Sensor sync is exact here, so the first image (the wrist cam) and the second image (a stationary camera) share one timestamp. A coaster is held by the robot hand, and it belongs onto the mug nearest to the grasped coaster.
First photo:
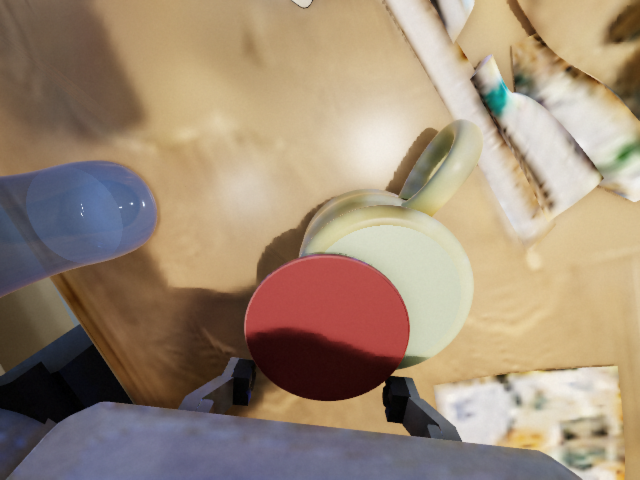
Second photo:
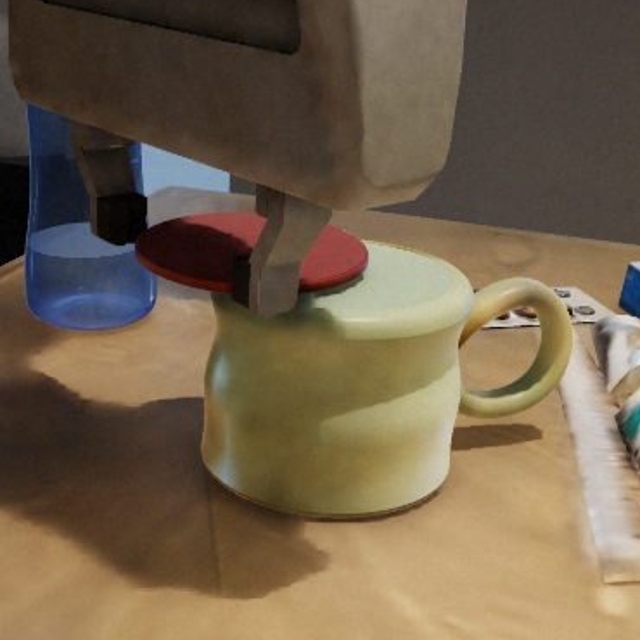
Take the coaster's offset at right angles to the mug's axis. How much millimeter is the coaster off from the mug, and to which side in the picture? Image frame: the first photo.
32.4 mm to the left
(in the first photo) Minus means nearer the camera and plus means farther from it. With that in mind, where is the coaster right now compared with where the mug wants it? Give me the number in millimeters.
+13.9 mm
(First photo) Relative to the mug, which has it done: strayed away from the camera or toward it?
away
